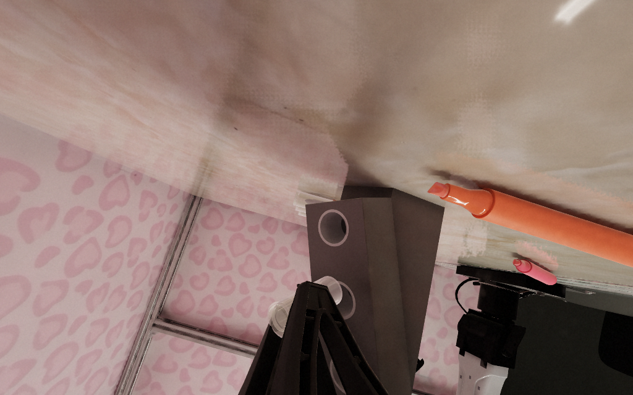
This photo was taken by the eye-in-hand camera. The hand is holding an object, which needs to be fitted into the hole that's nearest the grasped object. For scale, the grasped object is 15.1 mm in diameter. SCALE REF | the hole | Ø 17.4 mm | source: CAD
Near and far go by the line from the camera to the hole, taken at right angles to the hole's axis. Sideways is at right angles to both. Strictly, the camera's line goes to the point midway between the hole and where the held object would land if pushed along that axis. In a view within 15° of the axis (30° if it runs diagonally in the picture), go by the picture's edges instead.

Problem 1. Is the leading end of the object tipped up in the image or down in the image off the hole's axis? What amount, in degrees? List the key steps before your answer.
Leading end at [330, 290]
30 mm back along its center line: [290, 313]
If it were straight, that would be at [290, 310]
The difference has a component of 2.7 px down in the image
At about 2.47 px/mm, that's 2.7 / 2.47 = 1.1 mm
Its back end leans asin(1.1 / 30) = 2° that way, so its leading end points up in the image
Answer: Up, 2°
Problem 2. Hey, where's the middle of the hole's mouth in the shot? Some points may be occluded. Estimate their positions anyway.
[339, 299]
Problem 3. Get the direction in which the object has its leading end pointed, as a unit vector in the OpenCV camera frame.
[0.62, -0.04, 0.78]
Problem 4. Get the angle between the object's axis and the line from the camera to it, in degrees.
41°
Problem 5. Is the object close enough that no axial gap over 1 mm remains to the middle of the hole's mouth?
No
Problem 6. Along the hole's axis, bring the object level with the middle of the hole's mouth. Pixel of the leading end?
[336, 287]
